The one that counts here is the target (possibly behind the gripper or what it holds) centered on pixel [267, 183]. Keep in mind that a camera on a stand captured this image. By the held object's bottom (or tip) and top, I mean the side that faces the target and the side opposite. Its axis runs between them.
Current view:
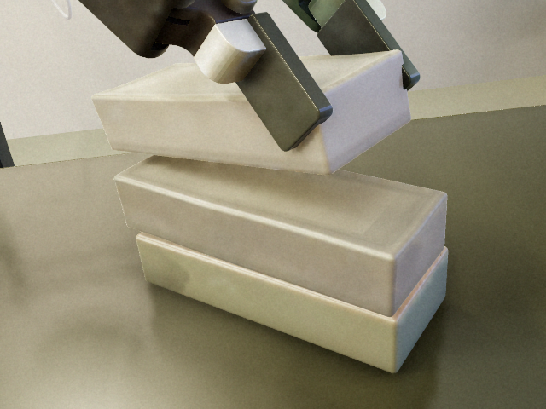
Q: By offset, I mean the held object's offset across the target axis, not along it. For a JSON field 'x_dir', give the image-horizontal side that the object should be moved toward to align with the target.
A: right

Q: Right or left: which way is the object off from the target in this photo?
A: It's off to the left.

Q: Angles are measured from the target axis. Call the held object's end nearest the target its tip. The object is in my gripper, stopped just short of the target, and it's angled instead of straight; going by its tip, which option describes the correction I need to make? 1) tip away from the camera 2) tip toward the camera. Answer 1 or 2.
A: 1

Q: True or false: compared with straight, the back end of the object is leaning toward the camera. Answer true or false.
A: false

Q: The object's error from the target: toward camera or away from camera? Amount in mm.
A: Away from camera, 9.9 mm.

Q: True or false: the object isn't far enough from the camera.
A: False

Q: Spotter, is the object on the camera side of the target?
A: No

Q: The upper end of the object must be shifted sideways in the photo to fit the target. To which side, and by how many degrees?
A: Right, 8.2°

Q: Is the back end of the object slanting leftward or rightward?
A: It slants leftward.
